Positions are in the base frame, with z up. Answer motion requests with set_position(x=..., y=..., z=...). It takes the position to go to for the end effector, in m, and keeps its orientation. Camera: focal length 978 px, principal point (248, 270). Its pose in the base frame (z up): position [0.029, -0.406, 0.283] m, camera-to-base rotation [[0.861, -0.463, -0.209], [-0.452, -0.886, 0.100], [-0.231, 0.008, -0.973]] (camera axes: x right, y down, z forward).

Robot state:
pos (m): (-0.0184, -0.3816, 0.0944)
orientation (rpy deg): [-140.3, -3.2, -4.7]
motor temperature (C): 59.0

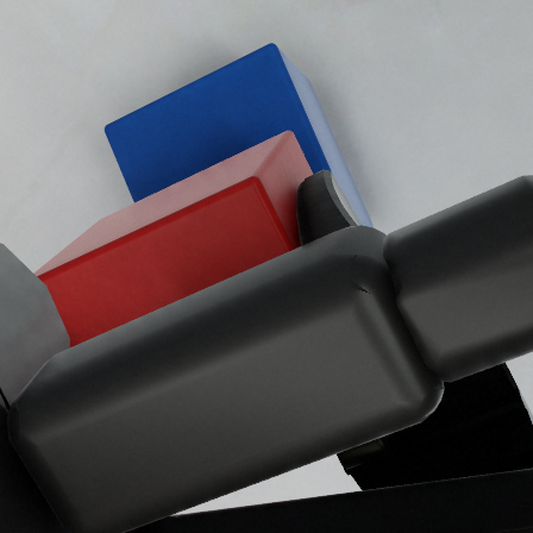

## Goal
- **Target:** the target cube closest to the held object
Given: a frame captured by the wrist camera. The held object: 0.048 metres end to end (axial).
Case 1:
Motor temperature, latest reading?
59.0 C
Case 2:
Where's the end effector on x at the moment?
-0.0184 m
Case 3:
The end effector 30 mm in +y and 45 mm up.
set_position(x=-0.0184, y=-0.3516, z=0.1394)
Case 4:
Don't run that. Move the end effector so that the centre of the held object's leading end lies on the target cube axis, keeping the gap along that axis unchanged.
set_position(x=-0.0166, y=-0.3560, z=0.0944)
